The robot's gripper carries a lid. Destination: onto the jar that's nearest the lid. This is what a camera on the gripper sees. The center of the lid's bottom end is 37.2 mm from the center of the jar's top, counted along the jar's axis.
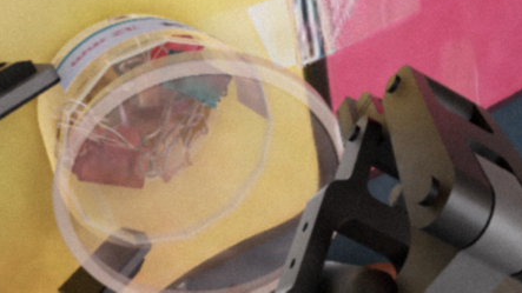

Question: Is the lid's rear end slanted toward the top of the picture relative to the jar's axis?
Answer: no
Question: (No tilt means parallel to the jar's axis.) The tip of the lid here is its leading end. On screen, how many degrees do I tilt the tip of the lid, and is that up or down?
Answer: 4°, down
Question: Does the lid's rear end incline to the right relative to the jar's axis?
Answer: no
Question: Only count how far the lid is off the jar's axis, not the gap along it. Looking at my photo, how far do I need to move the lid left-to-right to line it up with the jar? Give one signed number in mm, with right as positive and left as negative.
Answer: +0.9 mm
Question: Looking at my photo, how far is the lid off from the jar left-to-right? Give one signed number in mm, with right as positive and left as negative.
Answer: -0.9 mm
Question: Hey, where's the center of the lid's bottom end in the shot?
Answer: [211, 182]
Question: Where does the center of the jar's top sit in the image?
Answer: [178, 144]
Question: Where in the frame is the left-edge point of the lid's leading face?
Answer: [60, 194]
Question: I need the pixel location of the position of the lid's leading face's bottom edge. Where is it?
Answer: [218, 289]
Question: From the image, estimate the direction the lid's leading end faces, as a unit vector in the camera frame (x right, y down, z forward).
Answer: [-0.21, -0.36, 0.91]
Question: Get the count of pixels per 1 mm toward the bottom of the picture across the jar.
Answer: 2.2
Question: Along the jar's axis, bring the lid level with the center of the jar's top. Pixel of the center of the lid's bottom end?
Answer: [176, 145]
